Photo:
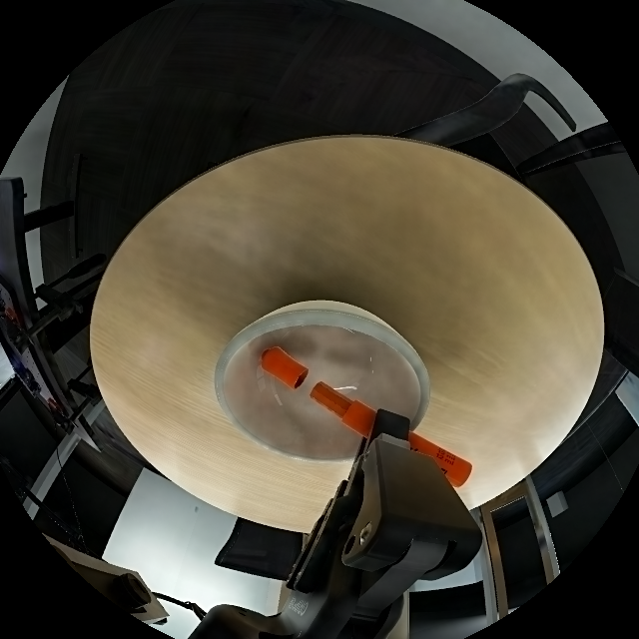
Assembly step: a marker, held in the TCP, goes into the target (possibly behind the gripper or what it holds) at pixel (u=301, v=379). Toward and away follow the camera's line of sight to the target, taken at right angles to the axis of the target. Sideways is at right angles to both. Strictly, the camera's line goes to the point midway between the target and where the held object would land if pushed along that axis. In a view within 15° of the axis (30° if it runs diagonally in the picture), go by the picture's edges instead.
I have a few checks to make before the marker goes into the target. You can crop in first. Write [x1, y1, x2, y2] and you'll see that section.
[260, 330, 360, 430]
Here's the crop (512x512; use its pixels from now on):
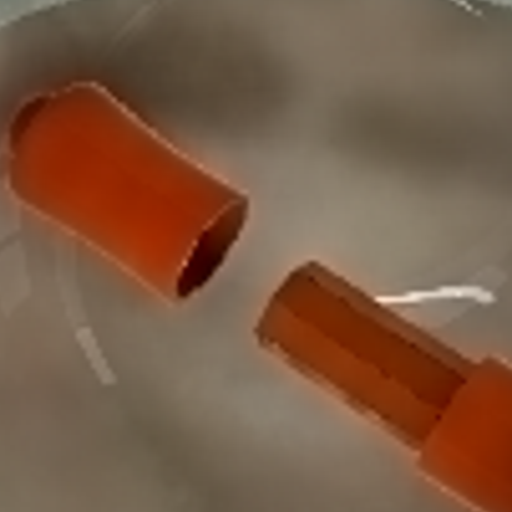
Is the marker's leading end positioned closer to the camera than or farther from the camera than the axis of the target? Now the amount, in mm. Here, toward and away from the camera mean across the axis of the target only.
Unclear from this view: probably between 3 mm closer and 8 mm farther. A closer look or another angle would help.
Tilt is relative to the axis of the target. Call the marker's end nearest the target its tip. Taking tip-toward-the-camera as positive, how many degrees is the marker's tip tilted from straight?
-7 degrees
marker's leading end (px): [286, 302]
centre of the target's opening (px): [211, 250]
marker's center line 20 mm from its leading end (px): [410, 384]
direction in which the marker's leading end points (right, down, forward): [-0.79, -0.43, 0.44]
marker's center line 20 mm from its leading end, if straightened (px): [412, 385]
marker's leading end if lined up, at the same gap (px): [282, 299]
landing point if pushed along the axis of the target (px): [216, 255]
